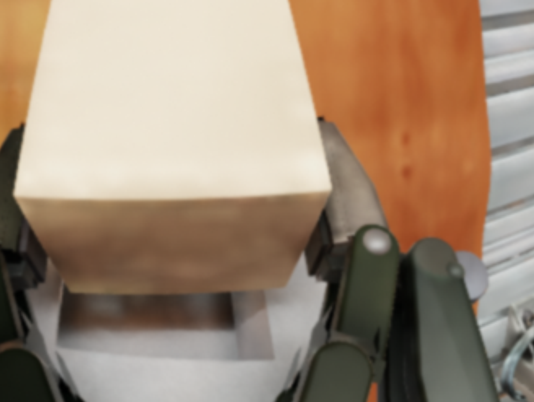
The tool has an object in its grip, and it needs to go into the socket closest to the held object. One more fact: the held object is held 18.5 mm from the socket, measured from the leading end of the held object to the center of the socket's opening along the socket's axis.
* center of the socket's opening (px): (165, 262)
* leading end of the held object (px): (175, 193)
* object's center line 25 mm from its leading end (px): (173, 149)
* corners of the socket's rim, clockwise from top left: (77, 171), (248, 192), (275, 360), (53, 347)
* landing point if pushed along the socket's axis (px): (163, 229)
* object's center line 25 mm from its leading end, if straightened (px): (193, 134)
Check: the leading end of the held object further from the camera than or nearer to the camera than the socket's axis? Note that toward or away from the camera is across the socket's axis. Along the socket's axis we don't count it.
further
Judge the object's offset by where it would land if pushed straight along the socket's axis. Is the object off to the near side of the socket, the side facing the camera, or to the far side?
far
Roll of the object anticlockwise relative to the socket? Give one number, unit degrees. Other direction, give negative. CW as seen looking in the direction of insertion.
+1
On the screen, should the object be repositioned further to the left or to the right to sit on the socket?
It should be repositioned further to the right.
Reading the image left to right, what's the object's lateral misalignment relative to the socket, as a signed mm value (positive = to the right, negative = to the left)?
-3.8 mm
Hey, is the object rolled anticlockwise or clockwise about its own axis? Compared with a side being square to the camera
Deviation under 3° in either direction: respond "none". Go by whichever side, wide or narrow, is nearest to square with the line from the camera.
none
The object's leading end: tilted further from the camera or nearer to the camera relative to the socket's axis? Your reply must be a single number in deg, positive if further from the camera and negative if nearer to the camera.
+16
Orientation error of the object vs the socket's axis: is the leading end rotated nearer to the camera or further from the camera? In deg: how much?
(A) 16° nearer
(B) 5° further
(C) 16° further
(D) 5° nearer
C
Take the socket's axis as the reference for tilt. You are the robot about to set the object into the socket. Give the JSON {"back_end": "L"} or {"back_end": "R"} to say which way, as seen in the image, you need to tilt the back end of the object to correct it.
{"back_end": "R"}
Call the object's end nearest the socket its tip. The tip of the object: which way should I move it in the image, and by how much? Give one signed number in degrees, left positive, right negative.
8°
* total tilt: 18°
